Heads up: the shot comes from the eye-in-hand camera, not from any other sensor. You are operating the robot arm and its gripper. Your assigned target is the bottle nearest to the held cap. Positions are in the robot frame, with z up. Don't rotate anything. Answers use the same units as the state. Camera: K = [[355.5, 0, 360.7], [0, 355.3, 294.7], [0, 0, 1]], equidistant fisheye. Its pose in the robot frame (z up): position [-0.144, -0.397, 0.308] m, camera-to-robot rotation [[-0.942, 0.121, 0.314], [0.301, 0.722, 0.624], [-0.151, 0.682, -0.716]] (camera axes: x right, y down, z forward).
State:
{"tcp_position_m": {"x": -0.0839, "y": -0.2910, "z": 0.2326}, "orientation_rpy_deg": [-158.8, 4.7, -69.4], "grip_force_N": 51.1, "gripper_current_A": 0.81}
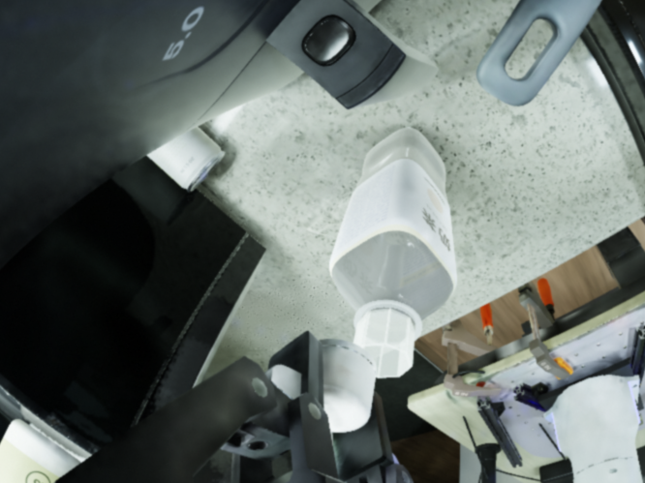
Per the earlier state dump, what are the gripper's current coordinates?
{"x": -0.0839, "y": -0.2910, "z": 0.2326}
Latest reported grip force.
51.1 N
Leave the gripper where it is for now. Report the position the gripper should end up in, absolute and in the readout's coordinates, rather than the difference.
{"x": -0.0839, "y": -0.2910, "z": 0.2326}
